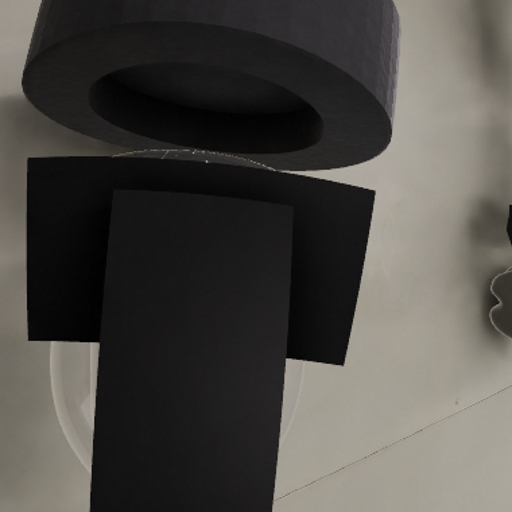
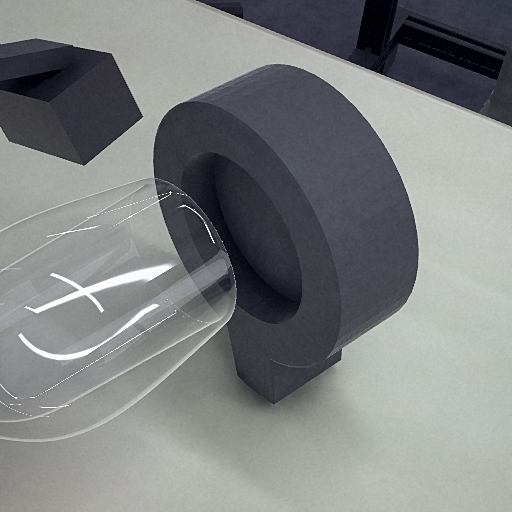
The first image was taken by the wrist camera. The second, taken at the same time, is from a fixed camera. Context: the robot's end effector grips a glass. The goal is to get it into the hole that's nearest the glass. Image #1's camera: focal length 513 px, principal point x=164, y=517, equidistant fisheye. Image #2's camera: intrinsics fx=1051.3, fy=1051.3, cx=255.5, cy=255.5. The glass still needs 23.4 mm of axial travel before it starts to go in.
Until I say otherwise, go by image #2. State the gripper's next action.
Swing the glass's back end 5 degrees further from the camera, pivoting on its leading end. Shift the glass 5.6 mm toward the bottom of the picture and 2.4 mm further from the camera. Then push it straight in.
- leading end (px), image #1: x=191, y=181
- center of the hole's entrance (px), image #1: x=205, y=115
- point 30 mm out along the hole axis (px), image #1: x=189, y=208
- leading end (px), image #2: x=180, y=253
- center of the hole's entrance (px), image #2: x=238, y=239
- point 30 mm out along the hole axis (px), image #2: x=170, y=277
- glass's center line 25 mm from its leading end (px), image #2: x=123, y=286
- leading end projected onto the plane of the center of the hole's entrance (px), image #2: x=233, y=224
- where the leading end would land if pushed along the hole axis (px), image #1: x=204, y=107
